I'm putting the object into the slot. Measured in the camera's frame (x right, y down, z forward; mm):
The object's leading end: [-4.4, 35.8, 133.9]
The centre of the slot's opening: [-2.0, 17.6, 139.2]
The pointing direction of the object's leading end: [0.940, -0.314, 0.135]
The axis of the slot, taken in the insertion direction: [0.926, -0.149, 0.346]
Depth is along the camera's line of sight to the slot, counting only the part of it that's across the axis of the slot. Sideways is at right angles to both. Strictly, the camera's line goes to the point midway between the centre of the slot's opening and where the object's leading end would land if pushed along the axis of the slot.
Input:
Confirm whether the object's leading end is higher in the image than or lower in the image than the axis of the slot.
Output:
Lower
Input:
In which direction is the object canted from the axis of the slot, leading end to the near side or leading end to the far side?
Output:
Near side
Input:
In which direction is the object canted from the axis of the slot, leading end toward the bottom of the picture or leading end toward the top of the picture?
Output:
Up
